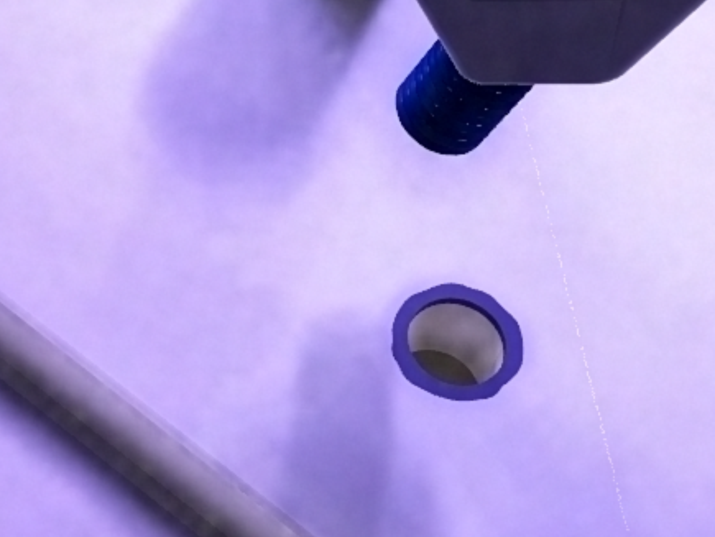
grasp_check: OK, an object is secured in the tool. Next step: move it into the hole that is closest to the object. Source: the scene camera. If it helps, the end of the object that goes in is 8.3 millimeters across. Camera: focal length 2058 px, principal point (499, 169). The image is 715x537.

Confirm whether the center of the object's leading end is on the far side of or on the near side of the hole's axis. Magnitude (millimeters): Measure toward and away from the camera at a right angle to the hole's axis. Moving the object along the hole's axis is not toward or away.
far side, 7.5 mm
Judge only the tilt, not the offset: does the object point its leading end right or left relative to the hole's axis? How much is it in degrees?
left, 13°
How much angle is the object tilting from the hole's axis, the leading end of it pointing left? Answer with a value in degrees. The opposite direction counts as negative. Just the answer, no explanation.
13
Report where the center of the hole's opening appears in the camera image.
(457, 341)
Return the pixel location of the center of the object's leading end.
(440, 114)
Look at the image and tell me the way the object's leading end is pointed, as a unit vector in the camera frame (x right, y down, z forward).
[-0.45, 0.47, 0.76]
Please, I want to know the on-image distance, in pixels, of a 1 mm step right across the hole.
11.5
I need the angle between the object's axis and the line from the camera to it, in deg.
40°
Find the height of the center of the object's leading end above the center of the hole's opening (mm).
18.9 mm
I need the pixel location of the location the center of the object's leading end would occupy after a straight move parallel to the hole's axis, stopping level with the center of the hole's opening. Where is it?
(392, 237)
